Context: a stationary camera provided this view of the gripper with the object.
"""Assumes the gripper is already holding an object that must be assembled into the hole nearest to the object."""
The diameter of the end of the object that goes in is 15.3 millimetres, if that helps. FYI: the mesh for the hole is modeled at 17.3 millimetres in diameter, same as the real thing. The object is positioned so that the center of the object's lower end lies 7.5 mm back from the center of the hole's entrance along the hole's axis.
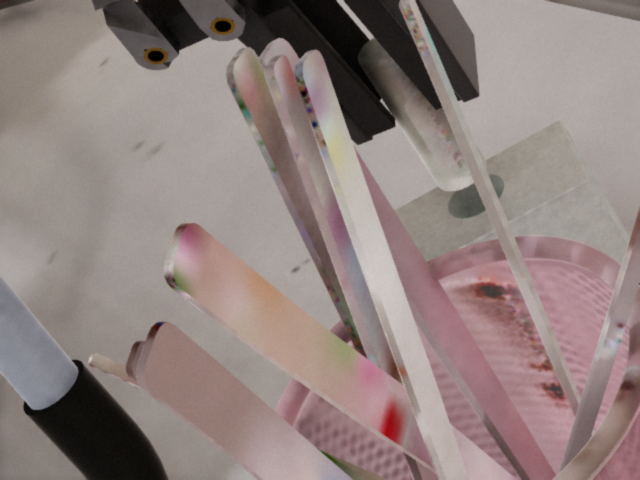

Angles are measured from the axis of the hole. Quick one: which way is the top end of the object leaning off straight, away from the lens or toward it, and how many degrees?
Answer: Away from the lens, 2°
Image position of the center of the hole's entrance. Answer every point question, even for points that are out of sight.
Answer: (476, 196)
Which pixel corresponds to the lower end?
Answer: (464, 177)
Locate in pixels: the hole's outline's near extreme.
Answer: (485, 210)
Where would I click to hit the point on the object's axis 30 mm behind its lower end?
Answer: (414, 94)
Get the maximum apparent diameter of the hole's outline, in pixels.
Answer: 63 px
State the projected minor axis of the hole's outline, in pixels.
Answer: 34 px
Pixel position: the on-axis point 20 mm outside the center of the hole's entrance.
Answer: (442, 144)
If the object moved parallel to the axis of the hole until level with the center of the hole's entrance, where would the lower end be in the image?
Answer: (476, 196)
